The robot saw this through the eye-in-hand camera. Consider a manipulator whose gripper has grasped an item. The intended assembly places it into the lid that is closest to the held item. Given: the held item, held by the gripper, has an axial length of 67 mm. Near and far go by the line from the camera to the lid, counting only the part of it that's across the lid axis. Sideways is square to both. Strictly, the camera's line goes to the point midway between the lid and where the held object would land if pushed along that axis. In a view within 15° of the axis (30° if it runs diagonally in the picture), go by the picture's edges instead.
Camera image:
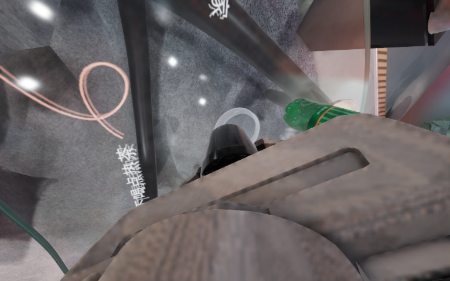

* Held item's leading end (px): (228, 140)
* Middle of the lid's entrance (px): (239, 134)
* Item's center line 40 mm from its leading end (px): (231, 160)
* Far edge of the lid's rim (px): (250, 145)
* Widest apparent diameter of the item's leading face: 38 px
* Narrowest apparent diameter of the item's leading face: 32 px
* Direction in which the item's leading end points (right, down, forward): [-0.08, -0.55, 0.83]
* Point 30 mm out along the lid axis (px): (250, 144)
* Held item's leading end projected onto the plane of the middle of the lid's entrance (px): (225, 137)
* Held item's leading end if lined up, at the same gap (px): (242, 136)
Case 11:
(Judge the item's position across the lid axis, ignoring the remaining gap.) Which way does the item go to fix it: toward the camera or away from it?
Away from the camera, 13.2 mm.
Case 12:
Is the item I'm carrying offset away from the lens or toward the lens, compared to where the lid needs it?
It's offset toward the lens.
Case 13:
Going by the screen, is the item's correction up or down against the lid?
The correction is up on the screen.
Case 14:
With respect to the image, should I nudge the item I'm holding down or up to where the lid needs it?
up
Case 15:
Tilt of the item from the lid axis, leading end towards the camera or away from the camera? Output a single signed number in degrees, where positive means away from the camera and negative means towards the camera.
9
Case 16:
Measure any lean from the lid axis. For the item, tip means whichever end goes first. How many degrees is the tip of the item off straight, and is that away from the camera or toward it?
9°, away from the camera
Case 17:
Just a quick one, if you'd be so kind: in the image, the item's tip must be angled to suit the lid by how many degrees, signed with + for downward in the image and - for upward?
+17°
